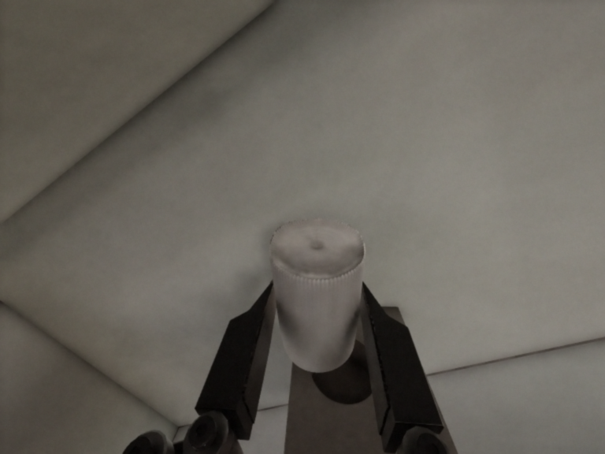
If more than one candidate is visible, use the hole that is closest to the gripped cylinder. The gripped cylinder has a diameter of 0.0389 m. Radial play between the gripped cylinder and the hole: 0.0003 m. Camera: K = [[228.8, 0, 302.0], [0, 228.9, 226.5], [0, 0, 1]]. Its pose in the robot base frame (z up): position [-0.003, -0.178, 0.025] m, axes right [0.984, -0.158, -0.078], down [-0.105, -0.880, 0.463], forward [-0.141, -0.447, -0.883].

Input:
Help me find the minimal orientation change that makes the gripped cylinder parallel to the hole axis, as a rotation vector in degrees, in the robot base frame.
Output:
[-7, 1, -1]
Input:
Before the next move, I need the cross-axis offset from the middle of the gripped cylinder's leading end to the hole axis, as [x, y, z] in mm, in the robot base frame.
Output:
[14.5, -1.9, -0.6]
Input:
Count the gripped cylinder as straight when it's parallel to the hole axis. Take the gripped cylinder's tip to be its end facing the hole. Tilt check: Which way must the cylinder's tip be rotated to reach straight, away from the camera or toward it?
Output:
The tip must be rotated 7° toward the camera.
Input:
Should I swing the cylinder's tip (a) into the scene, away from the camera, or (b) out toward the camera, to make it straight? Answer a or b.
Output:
b
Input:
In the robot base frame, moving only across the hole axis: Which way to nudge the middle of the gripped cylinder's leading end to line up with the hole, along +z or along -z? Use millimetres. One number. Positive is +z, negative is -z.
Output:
-1
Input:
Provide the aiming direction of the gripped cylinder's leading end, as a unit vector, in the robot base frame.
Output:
[-0.12, -0.98, -0.13]
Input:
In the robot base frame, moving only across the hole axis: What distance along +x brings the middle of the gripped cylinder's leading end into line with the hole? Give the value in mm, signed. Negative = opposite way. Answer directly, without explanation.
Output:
+15
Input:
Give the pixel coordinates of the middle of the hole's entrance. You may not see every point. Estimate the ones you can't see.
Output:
(343, 365)
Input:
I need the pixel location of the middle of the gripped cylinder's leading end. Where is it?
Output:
(317, 335)
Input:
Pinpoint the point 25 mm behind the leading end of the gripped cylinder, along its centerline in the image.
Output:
(317, 305)
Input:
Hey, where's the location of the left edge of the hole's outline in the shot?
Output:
(309, 360)
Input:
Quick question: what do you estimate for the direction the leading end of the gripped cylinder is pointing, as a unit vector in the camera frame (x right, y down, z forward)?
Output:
[0.05, 0.82, 0.57]
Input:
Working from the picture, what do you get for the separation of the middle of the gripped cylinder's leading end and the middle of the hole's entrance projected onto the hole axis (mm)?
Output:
26
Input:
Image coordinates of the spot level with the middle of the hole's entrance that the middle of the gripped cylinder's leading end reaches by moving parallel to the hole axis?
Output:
(317, 364)
